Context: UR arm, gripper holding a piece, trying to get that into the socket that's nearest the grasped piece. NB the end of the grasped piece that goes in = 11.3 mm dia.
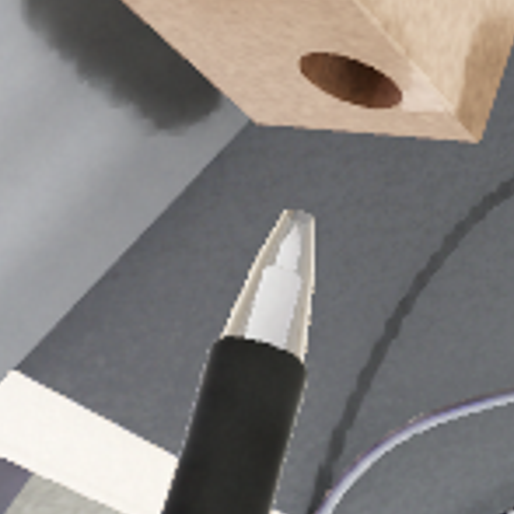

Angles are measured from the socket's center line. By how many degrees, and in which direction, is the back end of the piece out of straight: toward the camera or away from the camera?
6°, toward the camera
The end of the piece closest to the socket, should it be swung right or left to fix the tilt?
It should be swung right.
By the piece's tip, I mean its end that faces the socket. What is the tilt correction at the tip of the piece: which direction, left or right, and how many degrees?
Right, 5°
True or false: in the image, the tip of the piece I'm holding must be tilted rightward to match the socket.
True
